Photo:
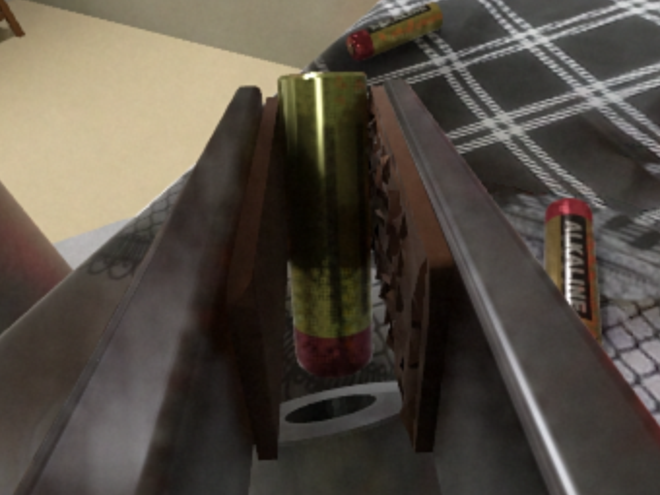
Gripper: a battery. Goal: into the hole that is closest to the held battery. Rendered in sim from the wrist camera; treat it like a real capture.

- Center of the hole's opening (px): (330, 407)
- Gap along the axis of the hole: 6.7 mm
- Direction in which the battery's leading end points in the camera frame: [0.04, 0.97, 0.25]
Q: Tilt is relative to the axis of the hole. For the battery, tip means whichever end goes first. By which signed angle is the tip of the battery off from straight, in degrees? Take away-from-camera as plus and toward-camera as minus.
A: +24°
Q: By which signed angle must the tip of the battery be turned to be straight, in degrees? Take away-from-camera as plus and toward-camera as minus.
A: -24°
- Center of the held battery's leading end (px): (335, 366)
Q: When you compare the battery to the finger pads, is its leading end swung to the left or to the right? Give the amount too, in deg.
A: 0°
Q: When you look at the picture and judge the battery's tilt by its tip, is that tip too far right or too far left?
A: The tip is too far left.
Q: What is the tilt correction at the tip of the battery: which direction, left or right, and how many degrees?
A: Right, 8°
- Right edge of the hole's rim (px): (376, 397)
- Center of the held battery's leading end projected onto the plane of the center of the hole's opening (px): (343, 405)
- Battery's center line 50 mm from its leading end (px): (321, 74)
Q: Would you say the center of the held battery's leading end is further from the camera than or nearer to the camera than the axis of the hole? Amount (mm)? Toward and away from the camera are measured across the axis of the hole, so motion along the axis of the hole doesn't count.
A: Nearer, 0.2 mm
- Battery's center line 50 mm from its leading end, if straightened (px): (281, 102)
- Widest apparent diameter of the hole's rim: 94 px
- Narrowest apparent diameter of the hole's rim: 20 px
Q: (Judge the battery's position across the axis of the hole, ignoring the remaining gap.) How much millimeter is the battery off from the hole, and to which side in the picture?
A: 2.2 mm to the right
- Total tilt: 25°
